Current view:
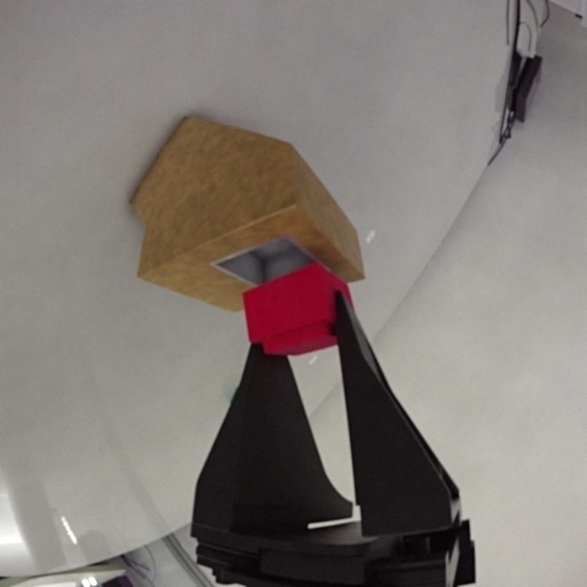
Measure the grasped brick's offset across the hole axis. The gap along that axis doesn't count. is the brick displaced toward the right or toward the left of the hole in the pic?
toward the right
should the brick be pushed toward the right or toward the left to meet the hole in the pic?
toward the left
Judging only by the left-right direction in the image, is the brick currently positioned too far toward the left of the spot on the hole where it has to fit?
No
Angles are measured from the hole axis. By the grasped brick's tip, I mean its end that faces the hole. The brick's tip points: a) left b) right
a
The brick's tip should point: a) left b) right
b
